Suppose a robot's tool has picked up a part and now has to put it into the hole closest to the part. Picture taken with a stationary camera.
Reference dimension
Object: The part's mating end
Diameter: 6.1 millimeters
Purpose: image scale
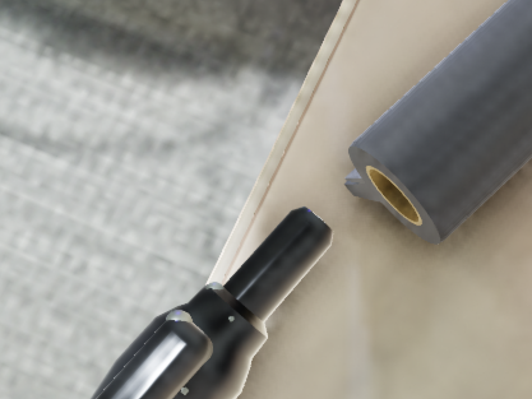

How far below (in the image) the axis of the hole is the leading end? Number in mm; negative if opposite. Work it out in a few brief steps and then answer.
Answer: Leading end at [320, 217], hole at [393, 195]
Gap along the axis ≈ 8.4 mm
Pushed straight in, it lands at [373, 168]
Its miss has a component of 33.7 px up in the image
Scale that way ≈ 8.74 px/mm
Offset = 33.7 / 8.74 = 3.9 mm
So: -3.9
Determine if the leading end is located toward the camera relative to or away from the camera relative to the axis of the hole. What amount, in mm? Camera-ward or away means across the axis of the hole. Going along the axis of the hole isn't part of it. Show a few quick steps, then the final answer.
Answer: Leading end at [320, 217], hole at [393, 195]
Gap along the axis ≈ 8.4 mm
Pushed straight in, it lands at [373, 168]
Its miss has a component of 4.1 px toward the camera
Scale that way ≈ 1.89 px/mm
Offset = 4.1 / 1.89 = 2.2 mm
So: toward, 2.2 mm
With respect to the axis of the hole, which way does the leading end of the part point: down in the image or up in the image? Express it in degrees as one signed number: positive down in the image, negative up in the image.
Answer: -6
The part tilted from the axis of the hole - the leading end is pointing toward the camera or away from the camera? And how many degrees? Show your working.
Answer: If it were straight, the part would be seen about 81° from end-on
It's seen about 86° from end-on
Its tail end leans 86 - 81 = 5° away from the camera, so its leading end points toward the camera
So: toward, 5 deg
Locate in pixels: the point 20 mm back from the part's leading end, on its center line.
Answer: [201, 351]
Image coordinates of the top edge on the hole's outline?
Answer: [369, 169]
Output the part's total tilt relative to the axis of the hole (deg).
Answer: 8 deg
